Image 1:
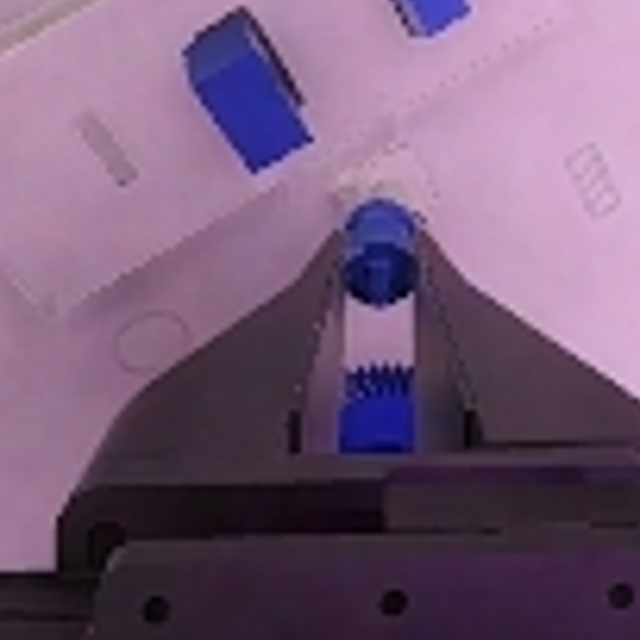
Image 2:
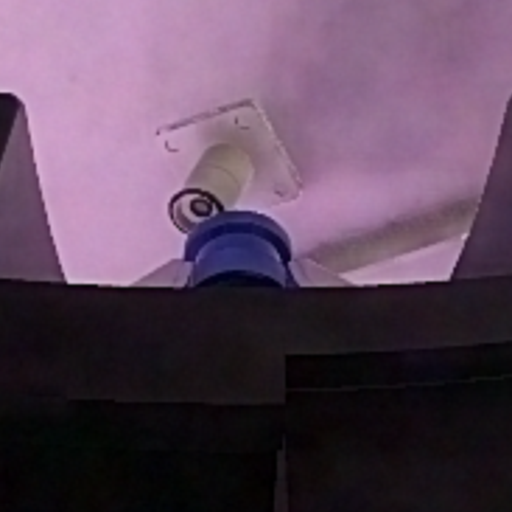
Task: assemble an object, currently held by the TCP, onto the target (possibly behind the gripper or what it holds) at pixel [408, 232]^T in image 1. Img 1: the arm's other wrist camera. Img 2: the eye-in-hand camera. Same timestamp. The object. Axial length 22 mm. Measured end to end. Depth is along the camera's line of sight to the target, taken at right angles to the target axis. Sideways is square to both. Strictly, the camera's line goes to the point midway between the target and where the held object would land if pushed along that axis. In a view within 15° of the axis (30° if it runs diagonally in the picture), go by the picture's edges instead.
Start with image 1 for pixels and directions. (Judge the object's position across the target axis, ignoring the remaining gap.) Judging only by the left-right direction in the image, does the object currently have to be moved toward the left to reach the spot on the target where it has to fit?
No
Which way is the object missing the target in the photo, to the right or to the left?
It's missing it to the left.
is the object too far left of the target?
yes
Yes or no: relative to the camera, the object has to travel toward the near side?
No
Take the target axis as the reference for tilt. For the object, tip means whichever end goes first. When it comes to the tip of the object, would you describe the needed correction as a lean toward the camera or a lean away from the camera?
Toward
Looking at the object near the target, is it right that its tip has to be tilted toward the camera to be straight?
Yes
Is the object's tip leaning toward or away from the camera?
It's leaning away from the camera.
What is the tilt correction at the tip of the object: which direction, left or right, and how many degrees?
Left, 13.9°
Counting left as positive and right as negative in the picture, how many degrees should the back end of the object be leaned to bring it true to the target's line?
-13.9°
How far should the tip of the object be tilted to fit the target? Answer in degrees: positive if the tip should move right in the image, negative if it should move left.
-13.9°
